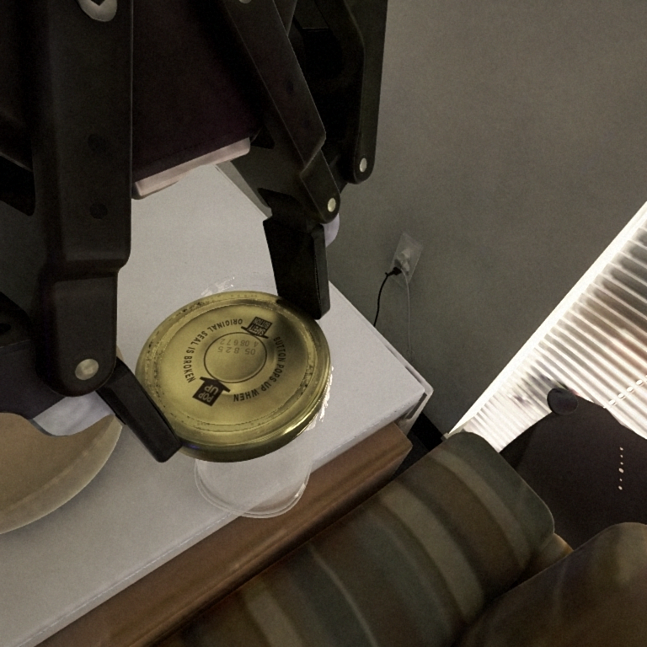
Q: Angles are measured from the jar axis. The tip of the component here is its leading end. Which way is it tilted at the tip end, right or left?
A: right
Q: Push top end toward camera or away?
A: away
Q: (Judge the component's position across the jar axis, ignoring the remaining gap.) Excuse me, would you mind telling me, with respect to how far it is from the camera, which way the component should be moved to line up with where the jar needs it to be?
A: Farther from the camera
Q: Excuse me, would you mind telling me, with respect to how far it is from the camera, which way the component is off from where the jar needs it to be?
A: Too near the camera
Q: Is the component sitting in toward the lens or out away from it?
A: in
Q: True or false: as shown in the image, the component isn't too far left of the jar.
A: False
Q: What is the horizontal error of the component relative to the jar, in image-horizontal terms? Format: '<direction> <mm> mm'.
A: left 7.8 mm
